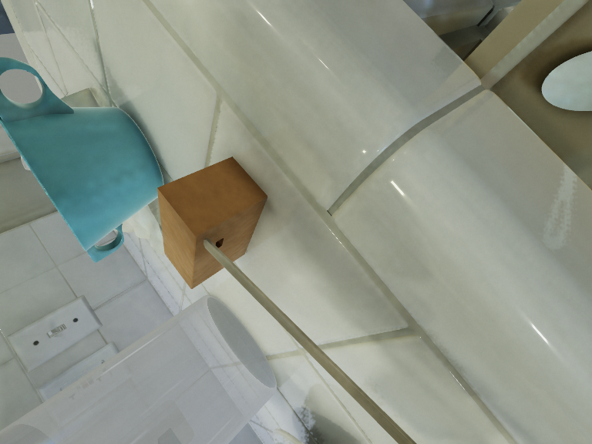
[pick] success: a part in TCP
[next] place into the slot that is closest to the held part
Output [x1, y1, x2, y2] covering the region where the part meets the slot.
[150, 190, 260, 300]
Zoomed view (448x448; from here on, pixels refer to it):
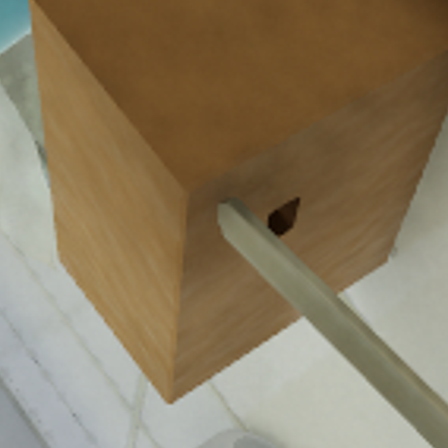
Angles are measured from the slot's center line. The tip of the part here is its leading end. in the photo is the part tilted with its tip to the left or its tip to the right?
left
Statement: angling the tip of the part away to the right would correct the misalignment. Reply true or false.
true
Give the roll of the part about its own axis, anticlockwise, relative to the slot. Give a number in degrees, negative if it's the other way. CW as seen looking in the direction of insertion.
-7
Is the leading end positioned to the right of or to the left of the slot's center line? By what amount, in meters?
left, 0.0037 m
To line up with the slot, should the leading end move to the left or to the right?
right
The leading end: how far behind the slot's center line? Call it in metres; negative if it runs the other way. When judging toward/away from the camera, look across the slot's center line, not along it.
-0.0152
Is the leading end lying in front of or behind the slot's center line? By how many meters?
in front, 0.0152 m
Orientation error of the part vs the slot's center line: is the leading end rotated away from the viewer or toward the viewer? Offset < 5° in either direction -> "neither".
away
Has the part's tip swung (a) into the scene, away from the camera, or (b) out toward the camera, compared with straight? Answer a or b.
a
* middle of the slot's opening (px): [281, 221]
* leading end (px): [223, 210]
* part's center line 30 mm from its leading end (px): [441, 425]
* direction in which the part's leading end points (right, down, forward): [-0.72, -0.58, 0.38]
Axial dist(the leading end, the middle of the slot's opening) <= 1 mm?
yes
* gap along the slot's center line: 0.0008 m
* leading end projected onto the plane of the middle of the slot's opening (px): [219, 204]
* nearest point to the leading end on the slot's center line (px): [285, 226]
